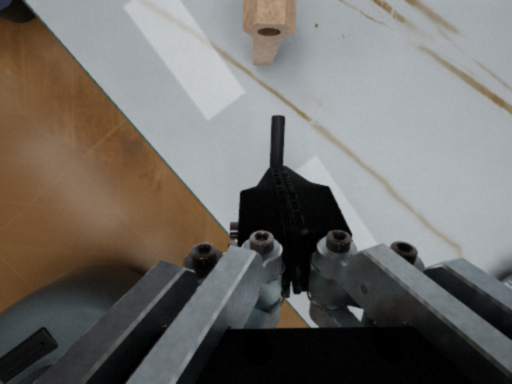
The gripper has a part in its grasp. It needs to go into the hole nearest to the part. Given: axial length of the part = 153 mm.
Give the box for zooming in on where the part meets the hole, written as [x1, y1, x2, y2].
[170, 20, 370, 220]
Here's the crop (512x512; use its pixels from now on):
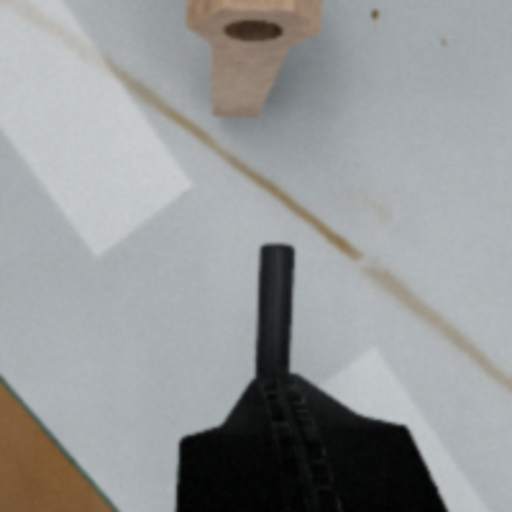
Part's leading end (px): [277, 244]
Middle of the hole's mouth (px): [253, 31]
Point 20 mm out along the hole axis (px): [249, 162]
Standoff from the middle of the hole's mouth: 33.3 mm
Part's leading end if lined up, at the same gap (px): [246, 245]
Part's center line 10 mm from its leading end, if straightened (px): [275, 307]
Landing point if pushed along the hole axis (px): [285, 24]
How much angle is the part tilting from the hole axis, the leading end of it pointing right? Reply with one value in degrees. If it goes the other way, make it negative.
+0.2
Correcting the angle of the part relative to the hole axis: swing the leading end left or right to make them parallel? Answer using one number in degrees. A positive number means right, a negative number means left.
-0.2
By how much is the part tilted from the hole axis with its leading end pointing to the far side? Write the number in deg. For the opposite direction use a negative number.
-1.3
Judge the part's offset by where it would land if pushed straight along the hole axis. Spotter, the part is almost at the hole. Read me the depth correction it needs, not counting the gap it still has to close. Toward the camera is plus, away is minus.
-3.4 mm
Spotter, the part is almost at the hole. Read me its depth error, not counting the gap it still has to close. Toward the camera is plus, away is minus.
+3.4 mm
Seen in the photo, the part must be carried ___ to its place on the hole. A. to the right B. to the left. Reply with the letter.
B
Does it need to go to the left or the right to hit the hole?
left
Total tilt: 1.3 degrees
